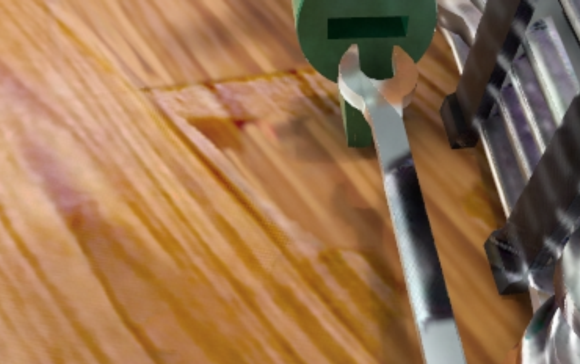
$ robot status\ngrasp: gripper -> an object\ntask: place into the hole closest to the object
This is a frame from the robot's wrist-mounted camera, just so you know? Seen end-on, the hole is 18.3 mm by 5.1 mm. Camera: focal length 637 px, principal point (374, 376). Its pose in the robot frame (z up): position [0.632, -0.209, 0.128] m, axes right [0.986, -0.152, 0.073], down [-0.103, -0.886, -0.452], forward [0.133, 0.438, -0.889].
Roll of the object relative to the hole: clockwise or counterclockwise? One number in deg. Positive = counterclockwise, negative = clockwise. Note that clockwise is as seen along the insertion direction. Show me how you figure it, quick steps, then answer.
Across its leading end, its midline runs from (346, 51) to (398, 50)
Matched to the hole, that would run from (346, 52) to (398, 49)
So it's rolled about 2° clockwise
So: -2
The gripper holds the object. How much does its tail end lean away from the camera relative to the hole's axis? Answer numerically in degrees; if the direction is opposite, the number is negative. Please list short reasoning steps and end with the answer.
Leading end at (372, 50)
50 mm back along its center line: (415, 244)
If it were straight, that would be at (413, 229)
The difference has a component of 16.4 px away from the camera
At about 3.27 px/mm, that's 16.4 / 3.27 = 5.0 mm
Its tail end leans asin(5.0 / 50) = 6° that way, so its leading end points towards the camera
So: 6
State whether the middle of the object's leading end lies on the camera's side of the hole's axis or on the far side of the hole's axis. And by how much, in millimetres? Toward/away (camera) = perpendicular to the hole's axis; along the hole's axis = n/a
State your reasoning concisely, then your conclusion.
Leading end at (372, 50), hole at (367, 27)
Gap along the axis ≈ 7.9 mm
Pushed straight in, it lands at (367, 27)
Its miss has a component of 0.4 px towards the camera
Scale that way ≈ 4.08 px/mm
Offset = 0.4 / 4.08 = 0.1 mm
So: Camera's side, 0.1 mm
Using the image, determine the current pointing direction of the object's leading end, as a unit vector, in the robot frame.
[-0.02, 0.99, 0.10]
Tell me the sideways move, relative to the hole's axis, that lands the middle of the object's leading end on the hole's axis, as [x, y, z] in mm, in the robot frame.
[0.1, 0.0, -0.1]
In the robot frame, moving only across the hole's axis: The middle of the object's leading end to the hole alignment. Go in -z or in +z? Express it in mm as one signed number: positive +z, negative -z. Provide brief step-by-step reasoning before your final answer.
Move right ≈ 0.1 mm, along [0.96, 0.00, 0.27]
Move away from the camera ≈ 0.1 mm, along [0.27, 0.00, -0.96]
z: 0.1 × 0.27 + 0.1 × -0.96 = -0.1 mm
So: -0.1
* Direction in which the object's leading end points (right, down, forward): [-0.17, -0.92, 0.35]
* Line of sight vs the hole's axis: 36°
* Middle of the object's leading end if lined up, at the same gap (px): (373, 51)
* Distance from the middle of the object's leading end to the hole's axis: 0.2 mm
